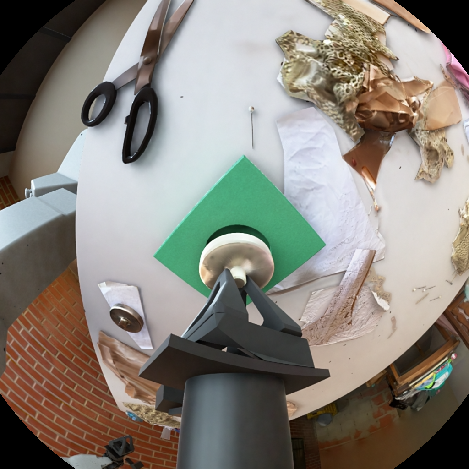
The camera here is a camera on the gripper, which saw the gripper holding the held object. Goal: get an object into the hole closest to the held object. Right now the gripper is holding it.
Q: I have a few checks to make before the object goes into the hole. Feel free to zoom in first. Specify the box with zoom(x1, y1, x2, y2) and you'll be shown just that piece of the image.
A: zoom(190, 190, 310, 310)
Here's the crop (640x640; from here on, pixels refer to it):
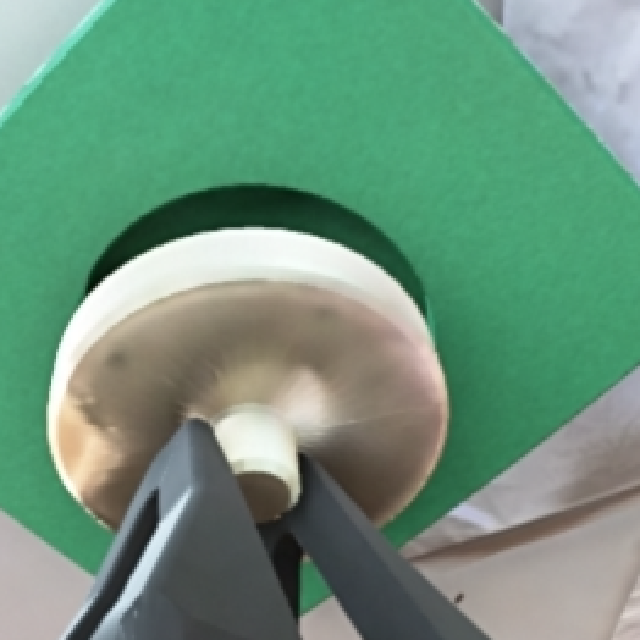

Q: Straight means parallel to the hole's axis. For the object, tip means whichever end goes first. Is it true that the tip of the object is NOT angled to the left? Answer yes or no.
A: no

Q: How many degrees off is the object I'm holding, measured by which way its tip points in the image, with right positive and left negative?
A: -5°

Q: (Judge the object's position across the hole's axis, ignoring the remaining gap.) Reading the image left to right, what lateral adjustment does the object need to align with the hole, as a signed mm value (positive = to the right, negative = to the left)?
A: +0.7 mm

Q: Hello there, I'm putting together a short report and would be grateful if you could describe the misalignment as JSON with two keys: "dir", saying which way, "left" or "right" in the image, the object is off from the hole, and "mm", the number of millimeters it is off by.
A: {"dir": "left", "mm": 0.7}

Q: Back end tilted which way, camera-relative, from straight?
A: Away from the camera.

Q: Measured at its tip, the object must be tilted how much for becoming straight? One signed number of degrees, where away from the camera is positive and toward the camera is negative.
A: +6°

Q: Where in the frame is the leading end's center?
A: [246, 391]

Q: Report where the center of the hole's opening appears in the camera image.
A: [253, 353]

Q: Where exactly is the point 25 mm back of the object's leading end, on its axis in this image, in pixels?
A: [253, 486]

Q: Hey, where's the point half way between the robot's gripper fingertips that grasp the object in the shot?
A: [232, 459]

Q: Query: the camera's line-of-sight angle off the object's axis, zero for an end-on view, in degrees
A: 39°

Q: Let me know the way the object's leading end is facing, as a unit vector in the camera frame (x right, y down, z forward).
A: [-0.03, -0.50, 0.86]

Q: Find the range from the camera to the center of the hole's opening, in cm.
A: 20.2 cm

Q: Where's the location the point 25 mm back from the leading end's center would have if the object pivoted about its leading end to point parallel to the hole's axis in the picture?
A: [241, 474]

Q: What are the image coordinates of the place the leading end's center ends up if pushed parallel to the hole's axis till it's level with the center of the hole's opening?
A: [249, 350]
